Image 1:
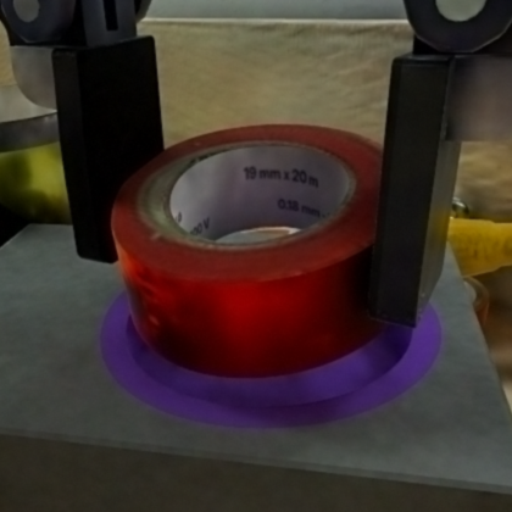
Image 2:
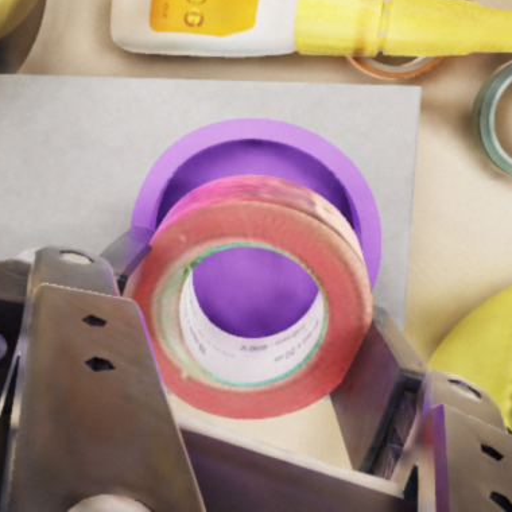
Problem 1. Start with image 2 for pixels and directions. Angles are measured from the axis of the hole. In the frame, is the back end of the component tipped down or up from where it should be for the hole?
down

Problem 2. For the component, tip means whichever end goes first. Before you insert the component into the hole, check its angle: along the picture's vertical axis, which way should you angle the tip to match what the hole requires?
Down

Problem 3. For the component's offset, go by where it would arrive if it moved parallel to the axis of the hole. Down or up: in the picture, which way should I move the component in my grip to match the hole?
up

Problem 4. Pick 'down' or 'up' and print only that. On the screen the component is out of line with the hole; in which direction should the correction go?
up

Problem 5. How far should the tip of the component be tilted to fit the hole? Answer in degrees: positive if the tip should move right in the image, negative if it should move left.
-4°
